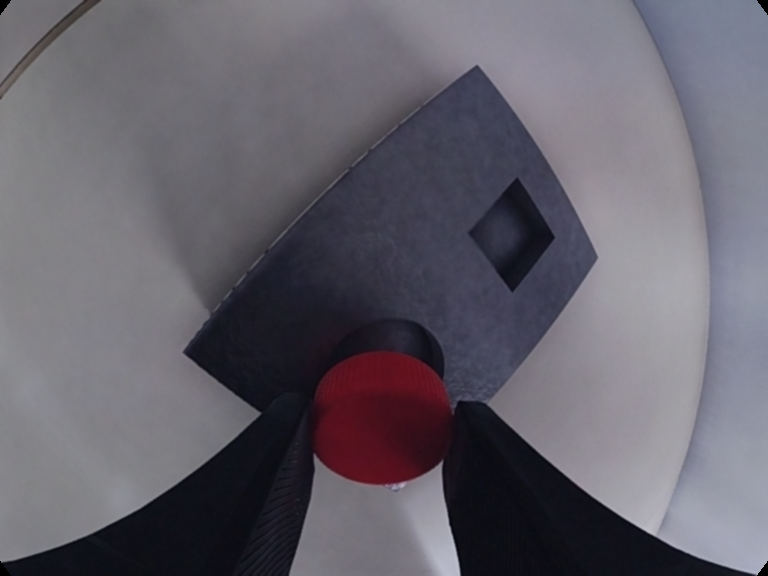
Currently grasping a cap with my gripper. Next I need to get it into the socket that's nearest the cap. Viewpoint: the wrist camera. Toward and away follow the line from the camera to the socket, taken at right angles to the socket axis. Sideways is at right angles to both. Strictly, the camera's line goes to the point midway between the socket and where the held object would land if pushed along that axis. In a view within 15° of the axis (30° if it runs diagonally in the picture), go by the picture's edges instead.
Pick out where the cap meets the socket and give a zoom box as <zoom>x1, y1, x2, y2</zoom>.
<zoom>240, 270, 490, 520</zoom>
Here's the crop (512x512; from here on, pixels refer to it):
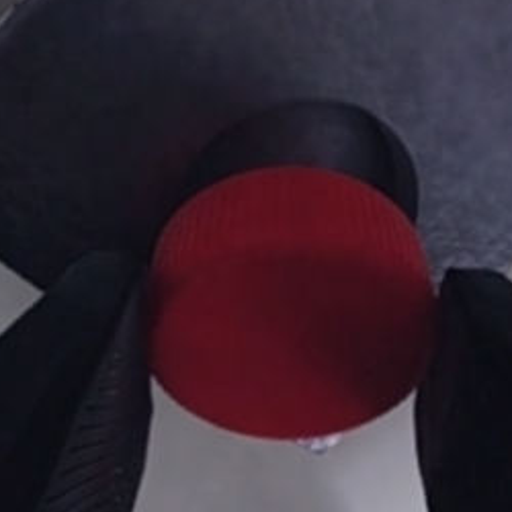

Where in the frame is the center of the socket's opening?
(300, 223)

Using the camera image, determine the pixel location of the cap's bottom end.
(288, 283)

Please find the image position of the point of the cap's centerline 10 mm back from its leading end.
(290, 346)

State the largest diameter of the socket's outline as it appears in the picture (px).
259 px

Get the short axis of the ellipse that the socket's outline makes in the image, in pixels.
220 px

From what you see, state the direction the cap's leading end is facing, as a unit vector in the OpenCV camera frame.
[-0.02, -0.31, 0.95]

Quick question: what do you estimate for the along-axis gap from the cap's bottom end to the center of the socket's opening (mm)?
6.2 mm

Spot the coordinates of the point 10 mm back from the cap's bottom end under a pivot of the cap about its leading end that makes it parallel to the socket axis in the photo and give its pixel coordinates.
(318, 334)

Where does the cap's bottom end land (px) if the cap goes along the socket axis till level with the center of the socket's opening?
(273, 256)

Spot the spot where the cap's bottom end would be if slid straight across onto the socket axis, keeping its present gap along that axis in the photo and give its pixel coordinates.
(318, 248)

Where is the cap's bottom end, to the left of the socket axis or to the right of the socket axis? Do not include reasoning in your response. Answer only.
Left

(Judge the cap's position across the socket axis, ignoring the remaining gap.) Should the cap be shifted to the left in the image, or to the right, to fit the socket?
It should be shifted to the right.

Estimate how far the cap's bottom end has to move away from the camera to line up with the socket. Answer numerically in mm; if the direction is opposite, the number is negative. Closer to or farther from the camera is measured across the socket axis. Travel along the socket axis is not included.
-2.0

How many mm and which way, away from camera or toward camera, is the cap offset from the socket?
2.0 mm away from the camera.

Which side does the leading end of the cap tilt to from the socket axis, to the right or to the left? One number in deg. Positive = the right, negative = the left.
17

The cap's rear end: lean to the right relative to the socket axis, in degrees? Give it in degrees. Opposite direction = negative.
-17

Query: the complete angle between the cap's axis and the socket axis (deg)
17°
